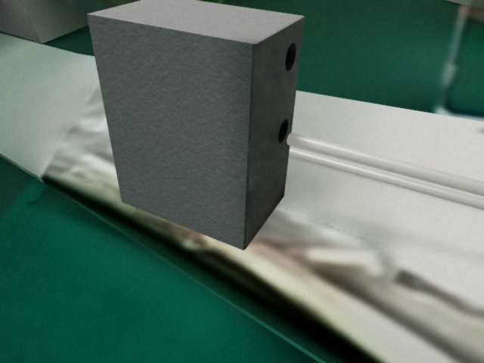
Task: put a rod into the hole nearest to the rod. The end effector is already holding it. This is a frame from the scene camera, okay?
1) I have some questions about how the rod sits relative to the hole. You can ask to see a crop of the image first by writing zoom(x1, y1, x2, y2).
zoom(250, 100, 350, 200)
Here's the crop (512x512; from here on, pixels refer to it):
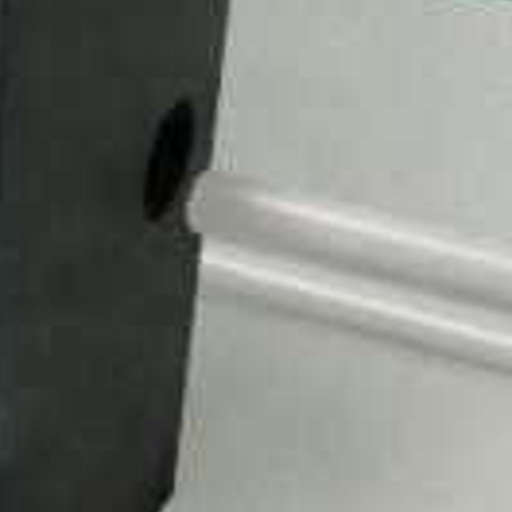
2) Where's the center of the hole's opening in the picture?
(169, 160)
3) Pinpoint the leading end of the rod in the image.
(193, 198)
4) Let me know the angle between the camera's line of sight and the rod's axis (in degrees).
78°
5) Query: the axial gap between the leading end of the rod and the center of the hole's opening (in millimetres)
3.2 mm
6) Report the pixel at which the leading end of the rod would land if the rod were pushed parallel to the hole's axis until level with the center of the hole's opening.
(151, 186)
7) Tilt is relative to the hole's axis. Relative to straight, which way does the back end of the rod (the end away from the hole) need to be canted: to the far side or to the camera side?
Camera side
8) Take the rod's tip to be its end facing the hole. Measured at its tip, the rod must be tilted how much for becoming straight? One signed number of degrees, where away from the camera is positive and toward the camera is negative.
+5°
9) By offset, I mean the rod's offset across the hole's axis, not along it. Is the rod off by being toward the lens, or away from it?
Toward the lens, 2.4 mm.
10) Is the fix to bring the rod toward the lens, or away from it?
Away from the lens, 2.4 mm.
